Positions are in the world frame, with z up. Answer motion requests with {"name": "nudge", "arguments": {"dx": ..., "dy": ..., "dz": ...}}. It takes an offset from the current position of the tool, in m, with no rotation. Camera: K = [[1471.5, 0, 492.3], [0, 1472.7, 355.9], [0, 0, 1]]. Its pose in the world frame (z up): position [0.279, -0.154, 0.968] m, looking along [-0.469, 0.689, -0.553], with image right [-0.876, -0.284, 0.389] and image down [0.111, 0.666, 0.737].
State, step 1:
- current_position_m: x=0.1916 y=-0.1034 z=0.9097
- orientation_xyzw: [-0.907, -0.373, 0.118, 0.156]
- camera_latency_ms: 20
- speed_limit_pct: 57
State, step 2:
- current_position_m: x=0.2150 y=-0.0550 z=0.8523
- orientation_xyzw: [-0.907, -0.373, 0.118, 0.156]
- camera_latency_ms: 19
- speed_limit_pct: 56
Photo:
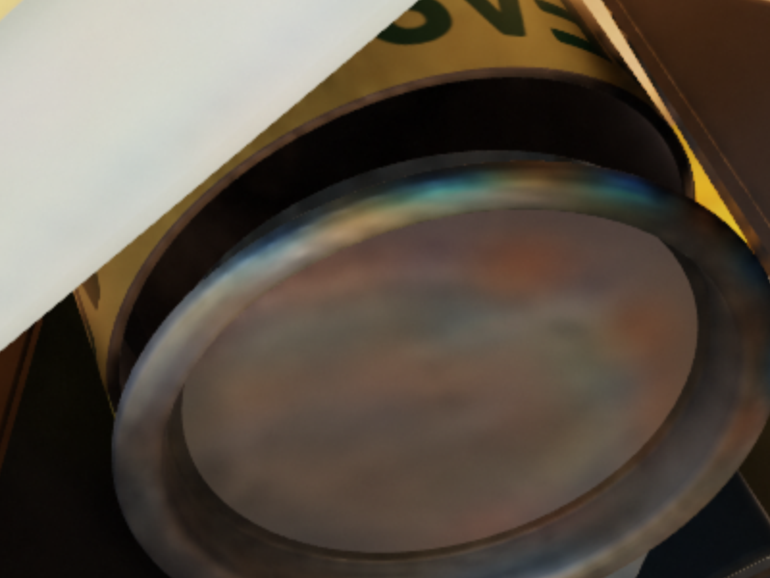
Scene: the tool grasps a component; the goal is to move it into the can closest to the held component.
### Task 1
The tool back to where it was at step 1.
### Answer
{"name": "nudge", "arguments": {"dx": -0.0234, "dy": -0.0484, "dz": 0.0574}}
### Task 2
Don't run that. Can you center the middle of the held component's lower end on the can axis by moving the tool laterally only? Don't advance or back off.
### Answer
{"name": "nudge", "arguments": {"dx": 0.0005, "dy": -0.0016, "dz": 0.0000}}
